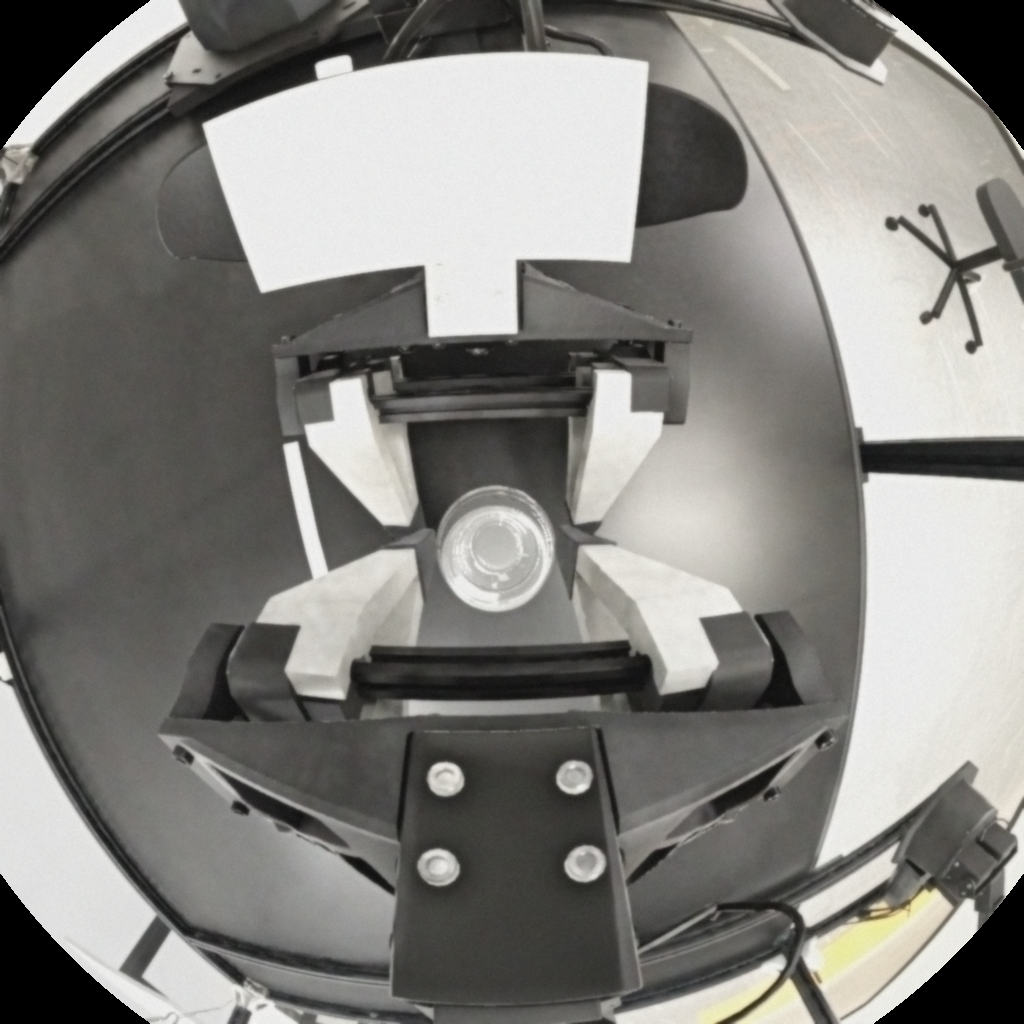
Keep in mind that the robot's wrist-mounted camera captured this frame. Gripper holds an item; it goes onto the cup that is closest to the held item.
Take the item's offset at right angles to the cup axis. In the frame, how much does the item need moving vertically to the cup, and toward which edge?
5.9 mm, toward the bottom edge

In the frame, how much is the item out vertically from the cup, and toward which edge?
5.9 mm, toward the top edge

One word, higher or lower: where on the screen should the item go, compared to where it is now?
lower
